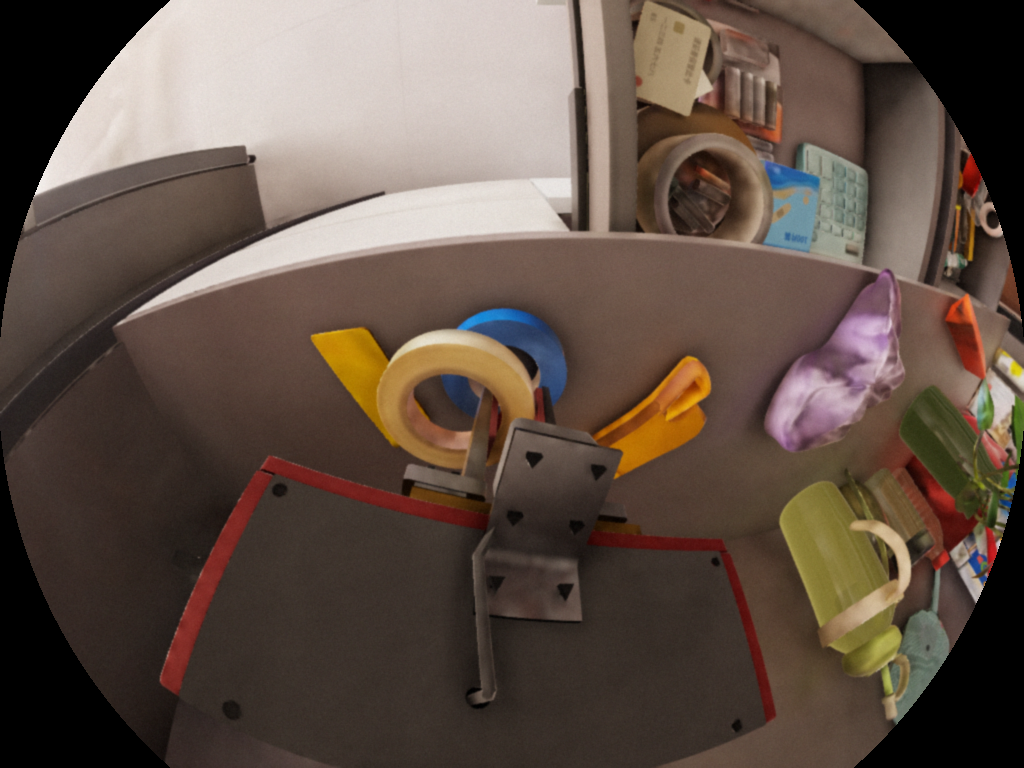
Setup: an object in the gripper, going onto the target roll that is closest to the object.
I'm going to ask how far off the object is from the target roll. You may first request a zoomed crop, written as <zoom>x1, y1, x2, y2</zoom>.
<zoom>260, 200, 590, 530</zoom>
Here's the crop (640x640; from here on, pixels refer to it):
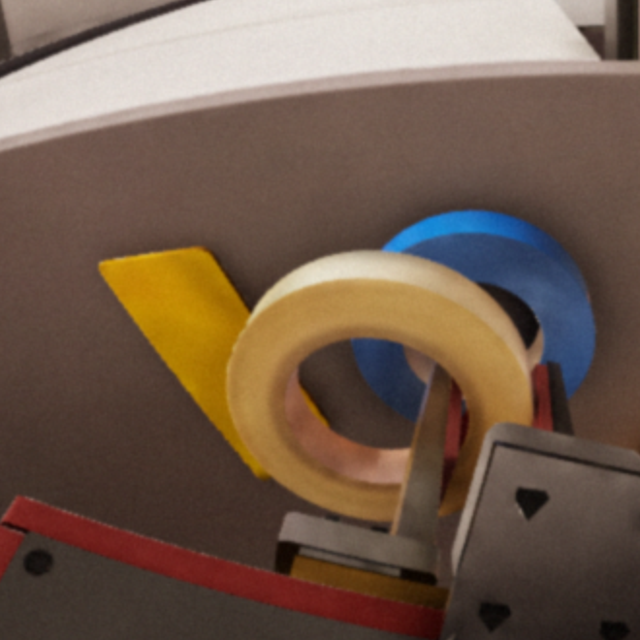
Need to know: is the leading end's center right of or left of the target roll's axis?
left
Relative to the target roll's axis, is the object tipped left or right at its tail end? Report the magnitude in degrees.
0 degrees
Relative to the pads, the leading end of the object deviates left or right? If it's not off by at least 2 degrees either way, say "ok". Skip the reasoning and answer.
ok
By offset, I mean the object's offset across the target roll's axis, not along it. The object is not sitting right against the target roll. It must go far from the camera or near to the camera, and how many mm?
Far from the camera, by 6 mm.
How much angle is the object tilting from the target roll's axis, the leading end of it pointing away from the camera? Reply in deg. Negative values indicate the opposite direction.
1
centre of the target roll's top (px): [472, 344]
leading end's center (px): [383, 383]
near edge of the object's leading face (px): [396, 251]
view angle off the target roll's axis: 34 degrees
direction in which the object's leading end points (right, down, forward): [0.02, -0.57, 0.82]
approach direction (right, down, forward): [0.01, -0.57, 0.82]
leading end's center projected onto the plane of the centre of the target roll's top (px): [398, 316]
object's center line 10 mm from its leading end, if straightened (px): [377, 409]
